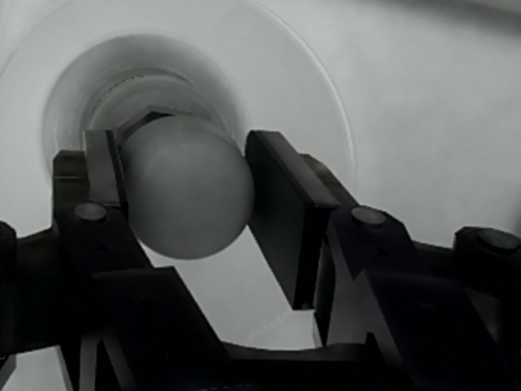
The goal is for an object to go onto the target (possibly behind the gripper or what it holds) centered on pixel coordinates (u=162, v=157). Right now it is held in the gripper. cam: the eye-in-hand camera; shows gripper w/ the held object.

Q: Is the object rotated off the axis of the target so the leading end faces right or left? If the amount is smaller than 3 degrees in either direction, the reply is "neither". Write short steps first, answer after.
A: Leading end at [179, 183]
10 mm back along its center line: [188, 196]
If it were straight, that would be at [184, 189]
The difference has a component of 4.4 px right
At about 4.77 px/mm, that's 4.4 / 4.77 = 0.9 mm
Its rear end leans asin(0.9 / 10) = 5° that way, so its leading end points left
So: Left

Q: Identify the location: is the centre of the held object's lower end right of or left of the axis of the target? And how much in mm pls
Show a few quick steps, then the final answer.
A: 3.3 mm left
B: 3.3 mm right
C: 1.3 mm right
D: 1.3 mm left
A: Leading end at [179, 183], target at [162, 157]
Gap along the axis ≈ 5.1 mm
Pushed straight on, it lands at [177, 180]
Its miss has a component of 14.4 px right
Scale that way ≈ 4.33 px/mm
Offset = 14.4 / 4.33 = 3.3 mm
So: B

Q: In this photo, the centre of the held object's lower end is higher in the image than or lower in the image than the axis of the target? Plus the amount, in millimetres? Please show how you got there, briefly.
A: Leading end at [179, 183], target at [162, 157]
Gap along the axis ≈ 5.1 mm
Pushed straight on, it lands at [177, 180]
Its miss has a component of 22.2 px down in the image
Scale that way ≈ 4.32 px/mm
Offset = 22.2 / 4.32 = 5.1 mm
So: Lower, 5.1 mm

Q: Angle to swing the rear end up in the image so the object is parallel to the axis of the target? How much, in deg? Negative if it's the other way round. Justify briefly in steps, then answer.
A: Leading end at [179, 183]
10 mm back along its center line: [188, 196]
If it were straight, that would be at [184, 189]
The difference has a component of 6.6 px down in the image
At about 4.76 px/mm, that's 6.6 / 4.76 = 1.4 mm
Its rear end leans asin(1.4 / 10) = 8° that way, so its leading end points up in the image
So: +8

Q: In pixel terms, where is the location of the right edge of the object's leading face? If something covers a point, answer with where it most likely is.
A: [248, 182]

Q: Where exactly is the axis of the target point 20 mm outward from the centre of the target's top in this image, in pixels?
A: [170, 168]

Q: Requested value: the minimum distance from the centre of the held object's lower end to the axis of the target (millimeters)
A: 6.1 mm
